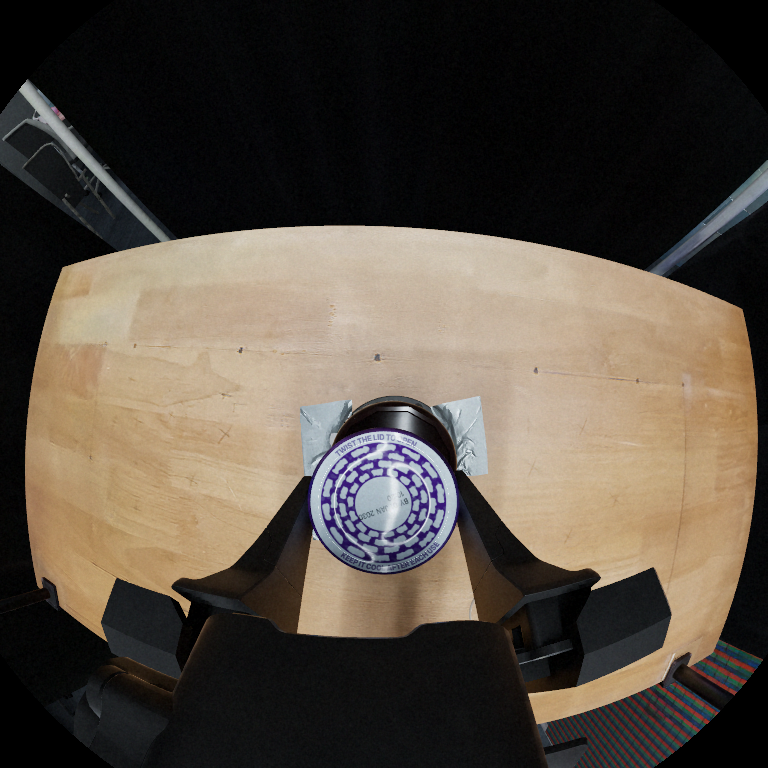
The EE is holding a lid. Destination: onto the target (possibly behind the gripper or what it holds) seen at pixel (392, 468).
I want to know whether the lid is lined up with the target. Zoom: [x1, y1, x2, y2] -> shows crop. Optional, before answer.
[260, 370, 530, 640]
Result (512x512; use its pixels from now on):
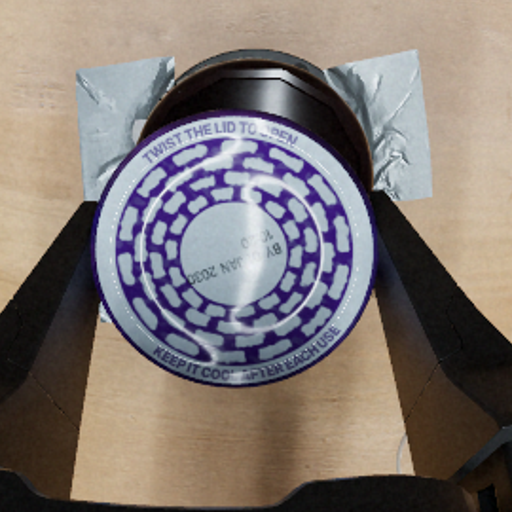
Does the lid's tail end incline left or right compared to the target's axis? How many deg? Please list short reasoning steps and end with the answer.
Leading end at [234, 248]
10 mm back along its center line: [233, 255]
If it were straight, that would be at [233, 256]
The difference has a component of 0.2 px right
At about 4.55 px/mm, that's 0.2 / 4.55 = 0.0 mm
Its tail end leans asin(0.0 / 10) = 0° that way
Answer: 0°
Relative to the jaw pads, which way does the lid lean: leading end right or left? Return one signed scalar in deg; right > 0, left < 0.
0
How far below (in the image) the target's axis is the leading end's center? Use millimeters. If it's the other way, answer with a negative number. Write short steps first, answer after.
Leading end at [234, 248], target at [251, 187]
Gap along the axis ≈ 7.1 mm
Pushed straight on, it lands at [235, 243]
Its miss has a component of 56.1 px toward the bottom of the picture
Scale that way ≈ 3.96 px/mm
Offset = 56.1 / 3.96 = 14.2 mm
Answer: +14.2
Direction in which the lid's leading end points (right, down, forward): [0.03, 0.19, 0.98]
